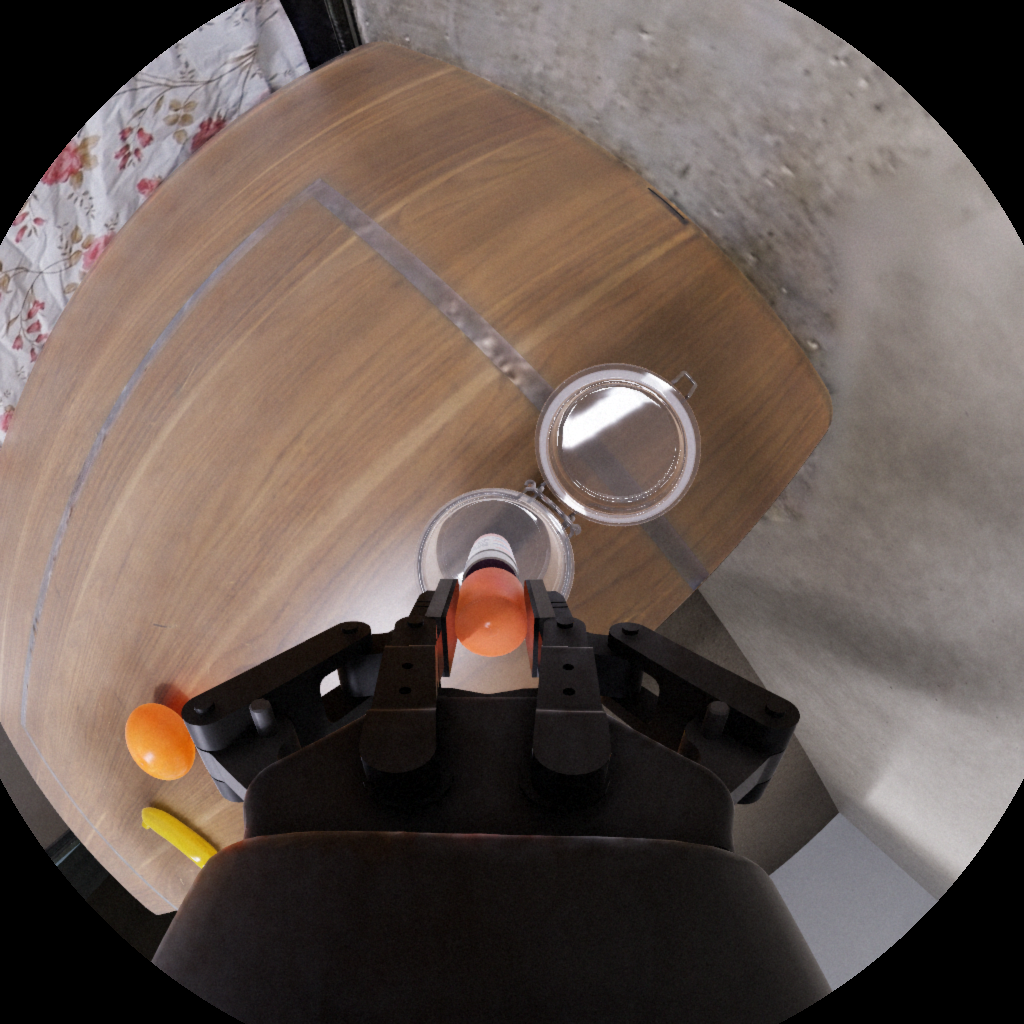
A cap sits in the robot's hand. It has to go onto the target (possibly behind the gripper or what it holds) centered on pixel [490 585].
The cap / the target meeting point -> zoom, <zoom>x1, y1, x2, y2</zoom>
<zoom>420, 520, 540, 640</zoom>
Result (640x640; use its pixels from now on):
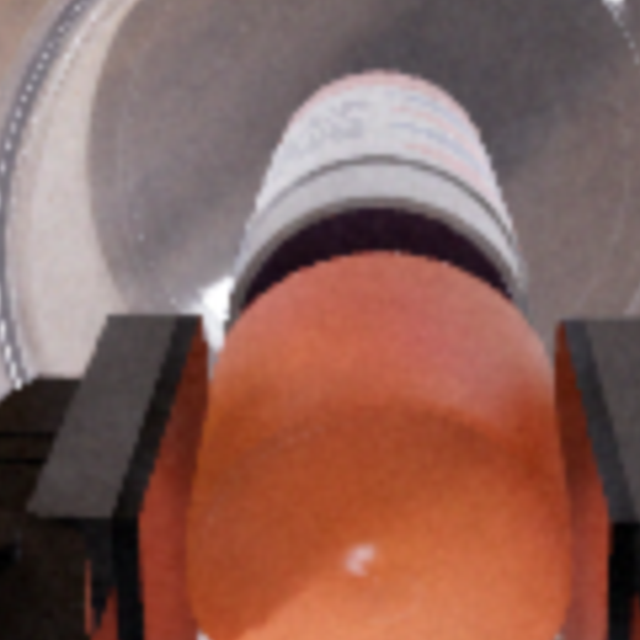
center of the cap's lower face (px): (382, 412)
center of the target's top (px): (377, 350)
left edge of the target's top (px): (220, 349)
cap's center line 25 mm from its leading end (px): (378, 579)
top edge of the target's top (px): (376, 194)
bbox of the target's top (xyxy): [221, 195, 535, 498]
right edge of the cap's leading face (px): (557, 411)
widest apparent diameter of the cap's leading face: 349 px
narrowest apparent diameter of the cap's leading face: 306 px
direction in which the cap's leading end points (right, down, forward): [-0.04, -0.26, 0.97]
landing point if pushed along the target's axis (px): (382, 397)
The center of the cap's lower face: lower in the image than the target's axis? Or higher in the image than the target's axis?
lower
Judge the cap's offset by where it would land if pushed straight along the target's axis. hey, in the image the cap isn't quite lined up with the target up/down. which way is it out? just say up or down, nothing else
down
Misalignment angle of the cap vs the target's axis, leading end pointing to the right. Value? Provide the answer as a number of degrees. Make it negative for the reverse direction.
+1
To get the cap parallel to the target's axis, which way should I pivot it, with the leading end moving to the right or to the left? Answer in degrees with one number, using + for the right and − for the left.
-1
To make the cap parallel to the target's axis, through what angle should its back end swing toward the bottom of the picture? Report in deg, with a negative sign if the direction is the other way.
-13
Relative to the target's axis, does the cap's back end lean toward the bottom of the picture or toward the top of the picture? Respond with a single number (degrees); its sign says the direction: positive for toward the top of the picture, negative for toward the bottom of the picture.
-13
